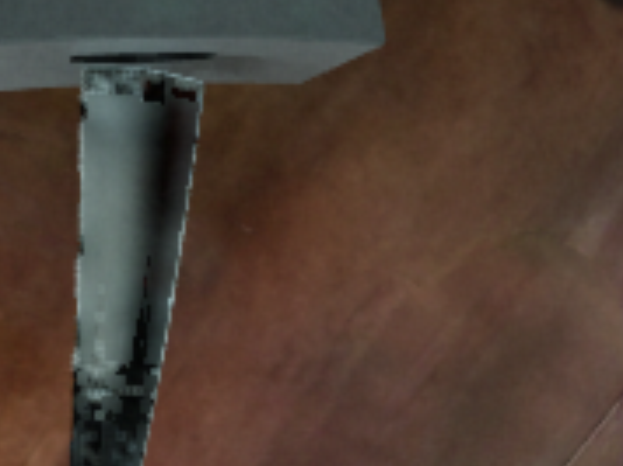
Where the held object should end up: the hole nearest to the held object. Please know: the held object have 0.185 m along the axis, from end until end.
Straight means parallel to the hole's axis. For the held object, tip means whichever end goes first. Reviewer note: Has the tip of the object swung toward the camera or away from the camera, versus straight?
The tip has swung 8° toward the camera.
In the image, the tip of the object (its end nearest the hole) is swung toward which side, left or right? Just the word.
right
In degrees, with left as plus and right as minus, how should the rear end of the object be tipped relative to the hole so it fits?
-11°
